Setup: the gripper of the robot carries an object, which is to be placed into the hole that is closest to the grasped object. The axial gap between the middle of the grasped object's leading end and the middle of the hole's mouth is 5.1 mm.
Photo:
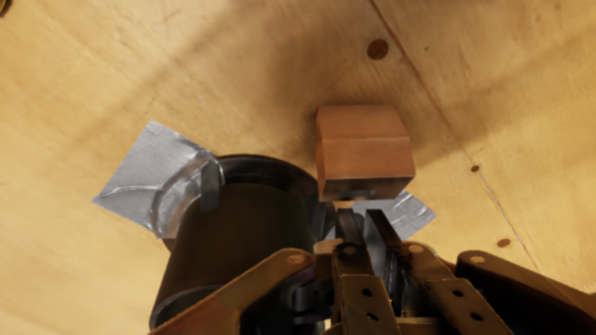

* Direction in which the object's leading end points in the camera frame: [0.01, -0.93, 0.37]
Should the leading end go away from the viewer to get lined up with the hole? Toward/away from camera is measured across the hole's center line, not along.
No
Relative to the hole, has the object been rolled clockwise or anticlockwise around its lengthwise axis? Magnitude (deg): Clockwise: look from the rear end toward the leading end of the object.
13° clockwise
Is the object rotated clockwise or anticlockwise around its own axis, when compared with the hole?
Clockwise
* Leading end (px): (354, 213)
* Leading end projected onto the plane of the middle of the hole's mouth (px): (353, 203)
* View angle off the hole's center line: 72°
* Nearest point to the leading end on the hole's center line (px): (356, 204)
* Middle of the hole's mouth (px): (355, 193)
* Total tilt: 3°
